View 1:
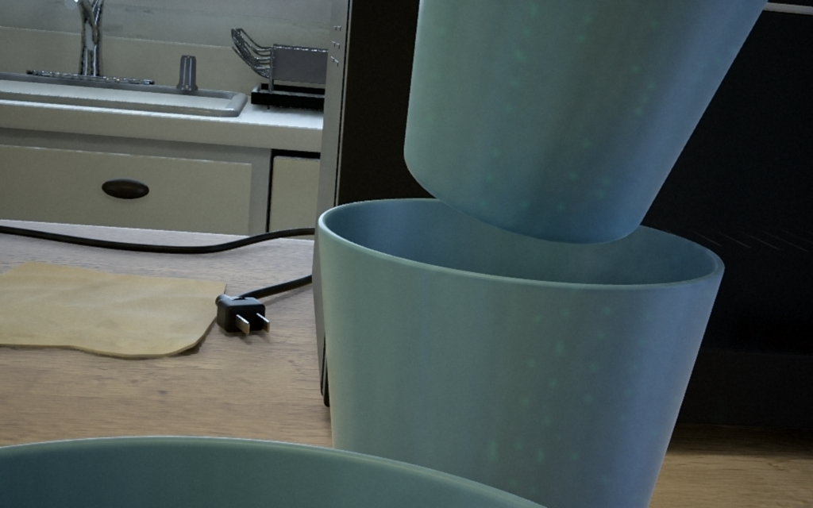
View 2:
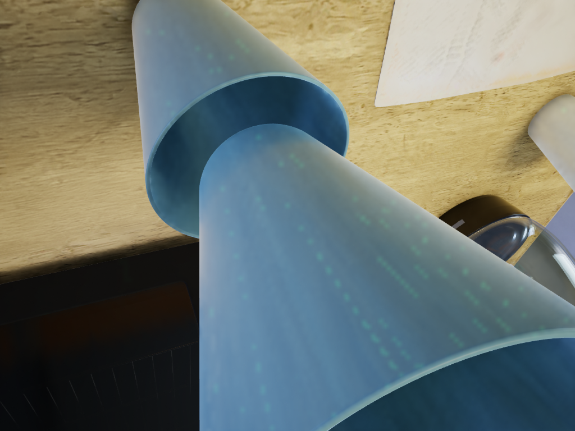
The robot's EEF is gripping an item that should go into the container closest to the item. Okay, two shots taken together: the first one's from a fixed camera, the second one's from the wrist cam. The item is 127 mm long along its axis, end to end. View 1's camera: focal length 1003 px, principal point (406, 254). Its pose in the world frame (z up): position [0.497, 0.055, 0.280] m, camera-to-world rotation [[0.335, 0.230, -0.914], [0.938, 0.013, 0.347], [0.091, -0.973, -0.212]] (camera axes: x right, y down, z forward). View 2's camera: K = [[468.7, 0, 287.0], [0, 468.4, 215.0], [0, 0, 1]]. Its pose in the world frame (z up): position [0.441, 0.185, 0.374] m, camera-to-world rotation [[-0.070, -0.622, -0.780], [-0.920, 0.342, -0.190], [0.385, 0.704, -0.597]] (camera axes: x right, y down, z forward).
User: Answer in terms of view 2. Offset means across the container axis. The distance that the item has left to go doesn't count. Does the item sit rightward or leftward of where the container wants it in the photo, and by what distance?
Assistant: Rightward, 1 mm

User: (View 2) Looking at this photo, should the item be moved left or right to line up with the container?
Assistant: It should be moved left.

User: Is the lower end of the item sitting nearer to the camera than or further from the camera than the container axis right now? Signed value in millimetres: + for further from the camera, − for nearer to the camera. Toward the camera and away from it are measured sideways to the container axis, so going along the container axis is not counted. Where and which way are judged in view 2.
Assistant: 0

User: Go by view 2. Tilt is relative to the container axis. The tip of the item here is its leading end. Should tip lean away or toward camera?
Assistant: toward

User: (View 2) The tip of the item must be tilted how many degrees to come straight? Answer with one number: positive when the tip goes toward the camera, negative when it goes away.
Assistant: +16.8°
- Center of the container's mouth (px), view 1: (517, 235)
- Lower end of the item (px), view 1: (519, 189)
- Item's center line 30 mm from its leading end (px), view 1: (561, 58)
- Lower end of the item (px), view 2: (265, 184)
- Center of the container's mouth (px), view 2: (254, 168)
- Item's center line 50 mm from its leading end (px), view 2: (305, 258)
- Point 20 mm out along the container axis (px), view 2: (272, 202)
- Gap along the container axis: 10 mm
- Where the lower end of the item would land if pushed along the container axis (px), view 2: (256, 168)
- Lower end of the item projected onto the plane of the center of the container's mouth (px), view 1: (514, 234)

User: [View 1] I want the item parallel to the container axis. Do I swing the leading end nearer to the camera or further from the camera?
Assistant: Nearer
